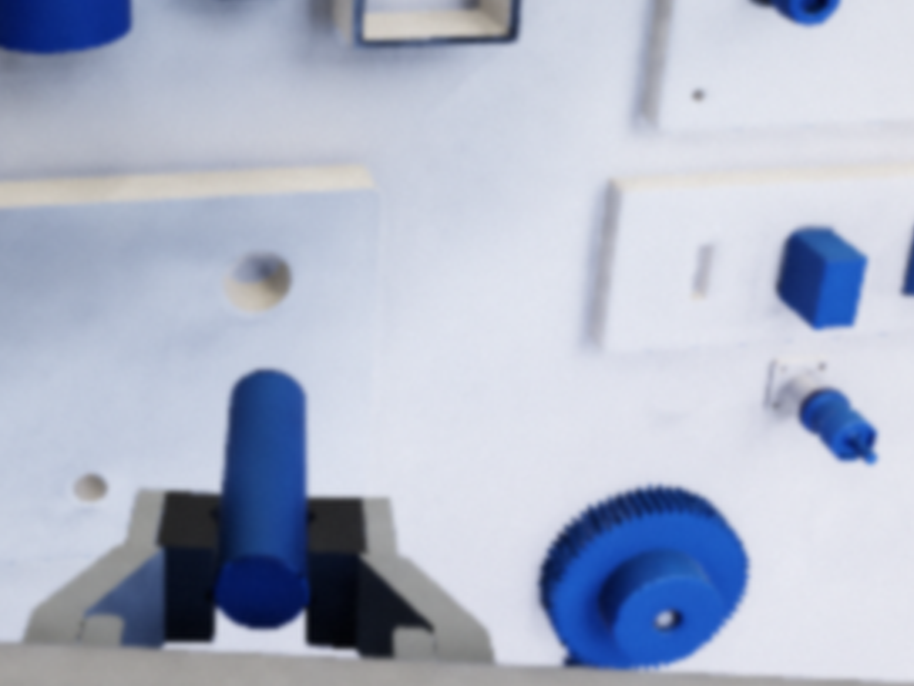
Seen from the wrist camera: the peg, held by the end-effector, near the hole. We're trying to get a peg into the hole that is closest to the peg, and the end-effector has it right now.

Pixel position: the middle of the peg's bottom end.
(268, 400)
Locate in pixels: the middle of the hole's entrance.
(257, 282)
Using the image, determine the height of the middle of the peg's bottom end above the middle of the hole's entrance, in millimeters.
51.2 mm
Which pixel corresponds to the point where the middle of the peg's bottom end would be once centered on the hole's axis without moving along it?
(291, 412)
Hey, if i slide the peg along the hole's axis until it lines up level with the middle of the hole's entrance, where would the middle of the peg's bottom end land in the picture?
(238, 271)
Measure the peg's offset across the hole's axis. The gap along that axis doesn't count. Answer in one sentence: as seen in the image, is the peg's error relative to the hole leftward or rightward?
Its error is leftward.
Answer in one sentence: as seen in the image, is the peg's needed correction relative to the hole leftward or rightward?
Its needed correction is rightward.
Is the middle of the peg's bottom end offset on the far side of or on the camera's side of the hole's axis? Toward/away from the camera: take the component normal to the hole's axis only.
Camera's side
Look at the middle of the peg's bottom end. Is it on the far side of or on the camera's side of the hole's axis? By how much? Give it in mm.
Camera's side, 4.3 mm
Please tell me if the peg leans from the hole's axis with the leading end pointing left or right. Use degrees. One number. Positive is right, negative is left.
10
